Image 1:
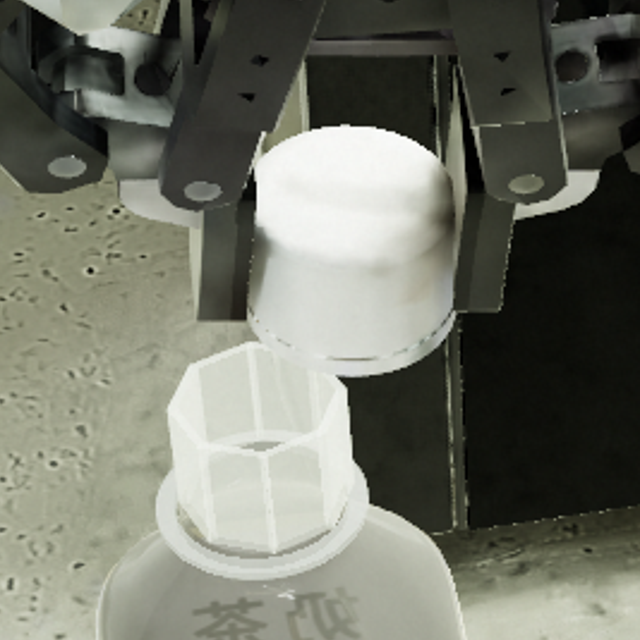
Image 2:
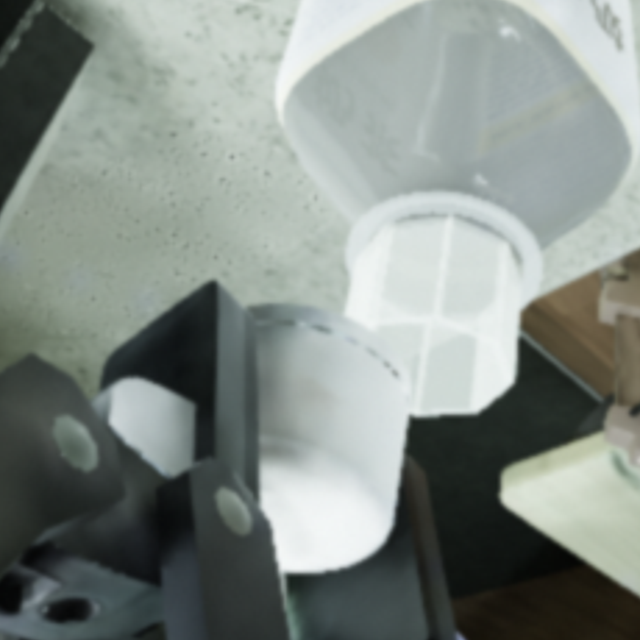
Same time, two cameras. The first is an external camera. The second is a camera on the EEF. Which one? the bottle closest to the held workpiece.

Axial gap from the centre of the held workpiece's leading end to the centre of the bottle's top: 8.7 mm
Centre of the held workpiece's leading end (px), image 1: (350, 304)
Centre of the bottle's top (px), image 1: (257, 398)
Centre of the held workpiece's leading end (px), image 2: (300, 379)
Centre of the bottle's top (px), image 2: (425, 369)

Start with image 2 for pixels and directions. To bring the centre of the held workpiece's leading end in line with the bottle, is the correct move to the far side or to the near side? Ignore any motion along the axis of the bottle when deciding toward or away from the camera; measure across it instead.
Far side

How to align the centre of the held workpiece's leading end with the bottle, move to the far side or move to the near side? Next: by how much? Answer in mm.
4.1 mm to the far side
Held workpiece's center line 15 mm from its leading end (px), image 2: (279, 468)
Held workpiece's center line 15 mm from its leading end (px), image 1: (350, 228)
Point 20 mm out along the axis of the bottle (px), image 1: (247, 294)

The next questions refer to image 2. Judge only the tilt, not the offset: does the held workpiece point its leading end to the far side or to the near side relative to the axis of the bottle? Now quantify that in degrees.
3.7 degrees to the far side

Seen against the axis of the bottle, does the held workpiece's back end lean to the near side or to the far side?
Near side
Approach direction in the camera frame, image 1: [0.05, 0.74, 0.67]
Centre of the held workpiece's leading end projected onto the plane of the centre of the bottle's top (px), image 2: (312, 331)
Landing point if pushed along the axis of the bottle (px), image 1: (353, 349)

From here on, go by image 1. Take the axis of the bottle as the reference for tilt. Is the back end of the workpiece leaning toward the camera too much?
Yes

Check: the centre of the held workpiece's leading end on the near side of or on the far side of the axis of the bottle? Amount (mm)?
9.4 mm to the far side

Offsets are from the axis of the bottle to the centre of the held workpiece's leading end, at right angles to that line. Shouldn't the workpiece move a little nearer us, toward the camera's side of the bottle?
Yes
